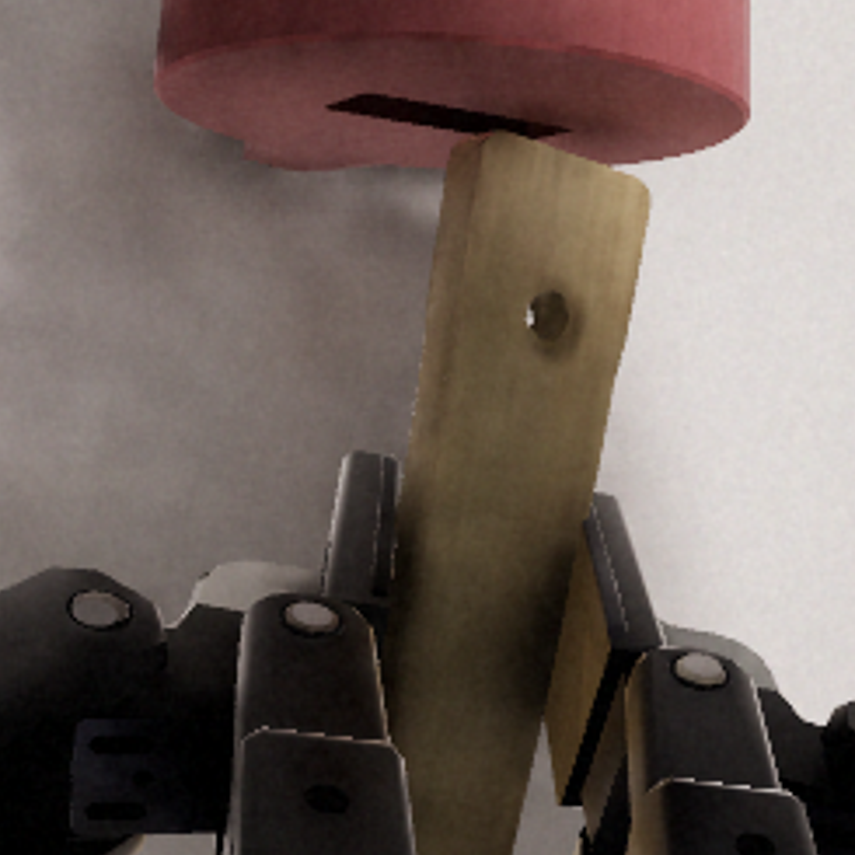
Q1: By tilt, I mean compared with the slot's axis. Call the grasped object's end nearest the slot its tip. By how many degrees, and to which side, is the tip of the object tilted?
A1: 7° to the right

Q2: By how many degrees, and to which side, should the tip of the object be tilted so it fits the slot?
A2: 7° to the left

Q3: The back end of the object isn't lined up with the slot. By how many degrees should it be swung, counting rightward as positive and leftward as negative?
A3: +7°

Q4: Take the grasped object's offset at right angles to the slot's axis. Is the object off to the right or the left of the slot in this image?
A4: The right

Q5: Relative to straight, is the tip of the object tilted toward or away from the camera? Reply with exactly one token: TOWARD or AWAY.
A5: AWAY

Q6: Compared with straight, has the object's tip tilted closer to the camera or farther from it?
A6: Farther from the camera.

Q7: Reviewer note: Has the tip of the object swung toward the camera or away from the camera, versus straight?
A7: The tip has swung 4° away from the camera.
